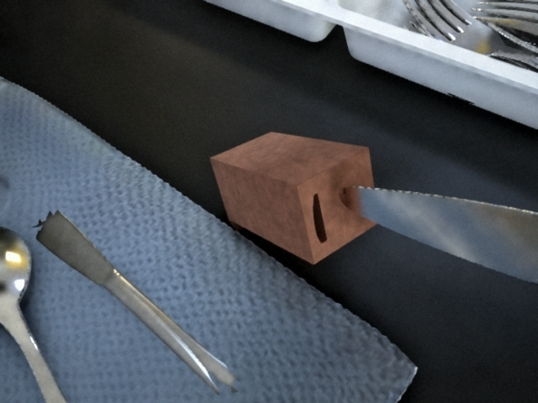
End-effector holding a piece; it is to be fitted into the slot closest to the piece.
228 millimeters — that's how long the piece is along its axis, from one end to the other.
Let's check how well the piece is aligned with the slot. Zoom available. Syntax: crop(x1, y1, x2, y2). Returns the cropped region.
crop(260, 100, 520, 360)
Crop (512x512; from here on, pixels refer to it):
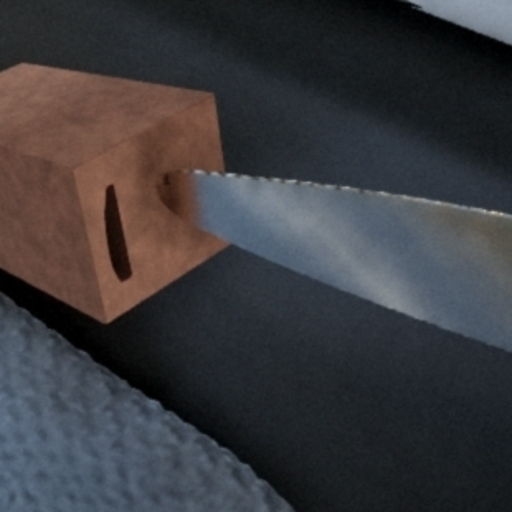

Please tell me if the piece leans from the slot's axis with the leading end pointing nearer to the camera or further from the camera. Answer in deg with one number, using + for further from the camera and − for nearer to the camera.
+1

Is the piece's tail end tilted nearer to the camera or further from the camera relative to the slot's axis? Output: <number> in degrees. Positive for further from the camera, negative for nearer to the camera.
-1

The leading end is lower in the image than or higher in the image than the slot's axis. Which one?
higher

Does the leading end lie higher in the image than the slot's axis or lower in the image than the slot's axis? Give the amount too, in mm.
higher, 10 mm

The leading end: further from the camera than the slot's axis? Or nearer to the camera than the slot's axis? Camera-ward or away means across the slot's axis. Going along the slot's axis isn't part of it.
further

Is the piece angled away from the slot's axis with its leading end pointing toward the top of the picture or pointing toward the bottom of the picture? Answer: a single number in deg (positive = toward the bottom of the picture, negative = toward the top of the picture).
0

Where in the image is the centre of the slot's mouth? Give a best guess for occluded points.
[115, 235]

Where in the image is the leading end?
[157, 187]

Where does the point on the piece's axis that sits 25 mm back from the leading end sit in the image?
[276, 224]

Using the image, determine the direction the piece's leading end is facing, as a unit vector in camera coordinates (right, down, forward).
[-0.55, -0.22, 0.81]

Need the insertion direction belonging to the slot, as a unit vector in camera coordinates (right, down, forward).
[-0.56, -0.22, 0.80]

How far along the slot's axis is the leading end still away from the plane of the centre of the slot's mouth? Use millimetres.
4 mm

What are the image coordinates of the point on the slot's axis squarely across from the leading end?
[129, 241]

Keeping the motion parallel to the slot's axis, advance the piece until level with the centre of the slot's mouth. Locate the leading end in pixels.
[142, 183]
